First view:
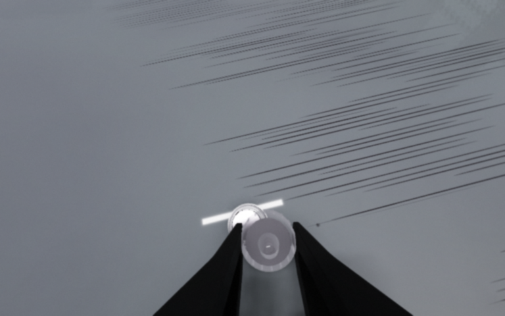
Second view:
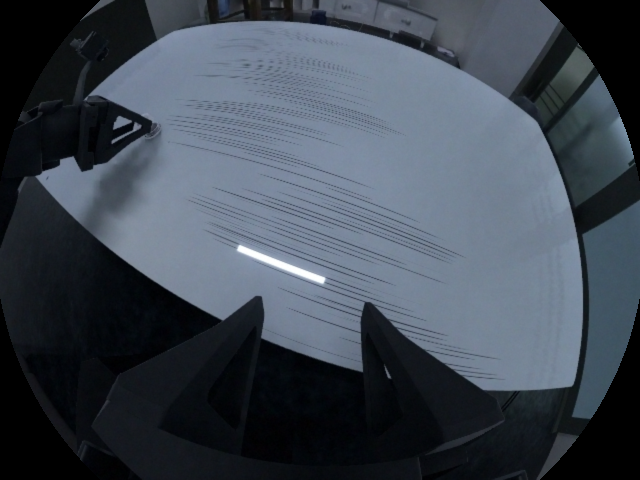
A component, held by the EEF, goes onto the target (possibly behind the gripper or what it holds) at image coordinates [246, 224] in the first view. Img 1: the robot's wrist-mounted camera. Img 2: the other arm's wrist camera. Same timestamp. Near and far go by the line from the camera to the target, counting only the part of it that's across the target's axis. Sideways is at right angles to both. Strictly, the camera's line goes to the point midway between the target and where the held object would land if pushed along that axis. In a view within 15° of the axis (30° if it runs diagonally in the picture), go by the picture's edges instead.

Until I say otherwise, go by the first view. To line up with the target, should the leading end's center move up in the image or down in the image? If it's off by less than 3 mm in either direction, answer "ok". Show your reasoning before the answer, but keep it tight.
Leading end at (267, 235), target at (246, 224)
Gap along the axis ≈ 14.0 mm
Pushed straight on, it lands at (267, 235)
Its miss has a component of 11.8 px down in the image
Scale that way ≈ 1.6 px/mm
Offset = 11.8 / 1.6 = 7.4 mm
=> Up

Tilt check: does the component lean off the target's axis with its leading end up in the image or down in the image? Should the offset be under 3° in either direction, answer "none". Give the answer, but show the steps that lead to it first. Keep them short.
Leading end at (267, 235)
20 mm back along its center line: (269, 249)
If it were straight, that would be at (268, 235)
The difference has a component of 14.3 px down in the image
At about 2.28 px/mm, that's 14.3 / 2.28 = 6.3 mm
Its rear end leans asin(6.3 / 20) = 18° that way, so its leading end points up in the image
=> Up

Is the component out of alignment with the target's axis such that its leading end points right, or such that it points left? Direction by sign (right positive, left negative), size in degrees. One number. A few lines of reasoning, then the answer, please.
Leading end at (267, 235)
20 mm back along its center line: (269, 249)
If it were straight, that would be at (268, 235)
The difference has a component of 0.7 px right
At about 2.07 px/mm, that's 0.7 / 2.07 = 0.3 mm
Its rear end leans asin(0.3 / 20) = 1° that way, so its leading end points left
=> -1

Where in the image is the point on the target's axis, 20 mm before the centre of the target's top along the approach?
(243, 221)

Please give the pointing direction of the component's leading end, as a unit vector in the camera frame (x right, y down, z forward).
[0.04, 0.10, 0.99]

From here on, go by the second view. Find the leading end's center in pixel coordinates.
(146, 126)

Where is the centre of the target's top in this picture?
(150, 127)

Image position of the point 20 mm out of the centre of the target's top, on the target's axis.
(144, 117)

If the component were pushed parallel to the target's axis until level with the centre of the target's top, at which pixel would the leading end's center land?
(150, 133)

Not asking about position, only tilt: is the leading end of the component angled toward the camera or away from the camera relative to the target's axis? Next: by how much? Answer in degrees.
Away, 5°

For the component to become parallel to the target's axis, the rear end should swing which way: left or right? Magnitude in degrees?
Right, 18°

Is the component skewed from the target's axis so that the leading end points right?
Yes
